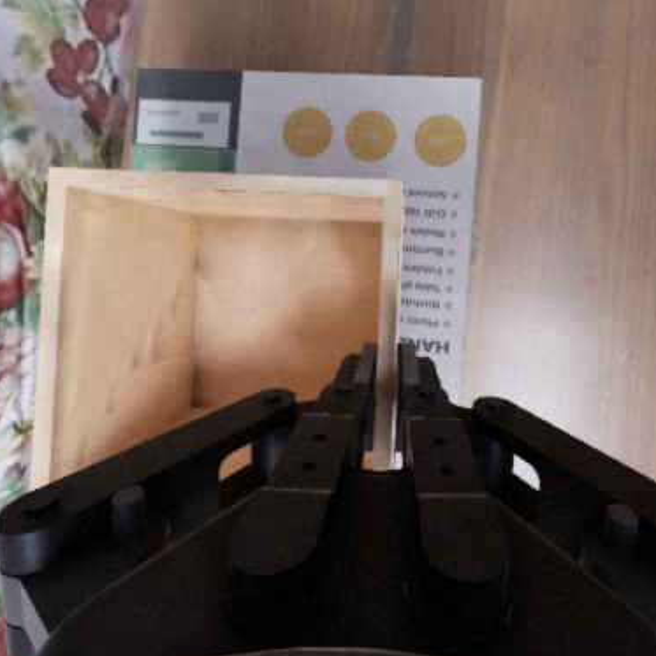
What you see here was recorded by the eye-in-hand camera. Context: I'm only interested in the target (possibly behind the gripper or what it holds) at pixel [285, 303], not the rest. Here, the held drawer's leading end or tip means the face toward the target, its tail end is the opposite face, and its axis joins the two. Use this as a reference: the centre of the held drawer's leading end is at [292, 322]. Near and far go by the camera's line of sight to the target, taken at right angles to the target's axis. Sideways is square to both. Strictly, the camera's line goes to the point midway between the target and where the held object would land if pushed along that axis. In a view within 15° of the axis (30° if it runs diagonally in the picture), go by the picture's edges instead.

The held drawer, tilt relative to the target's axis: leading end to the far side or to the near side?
far side
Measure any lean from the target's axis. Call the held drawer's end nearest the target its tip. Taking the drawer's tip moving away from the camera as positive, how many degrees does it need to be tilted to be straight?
-4°
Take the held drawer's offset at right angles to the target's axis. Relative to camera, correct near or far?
Far
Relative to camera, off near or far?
Near
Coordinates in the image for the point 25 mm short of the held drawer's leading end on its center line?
[278, 330]
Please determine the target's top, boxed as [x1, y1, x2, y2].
[102, 66, 483, 562]
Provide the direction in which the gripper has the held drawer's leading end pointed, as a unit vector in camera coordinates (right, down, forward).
[0.01, 0.02, 1.00]
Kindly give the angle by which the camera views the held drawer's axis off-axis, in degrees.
17
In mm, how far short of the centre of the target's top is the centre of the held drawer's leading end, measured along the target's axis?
Can't tell exactly at this size: about 16 to 43 mm. A closer look would settle it.
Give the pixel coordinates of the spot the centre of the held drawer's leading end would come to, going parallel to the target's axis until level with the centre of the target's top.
[309, 315]
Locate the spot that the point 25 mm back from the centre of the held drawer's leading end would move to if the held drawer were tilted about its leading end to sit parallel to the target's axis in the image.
[274, 330]
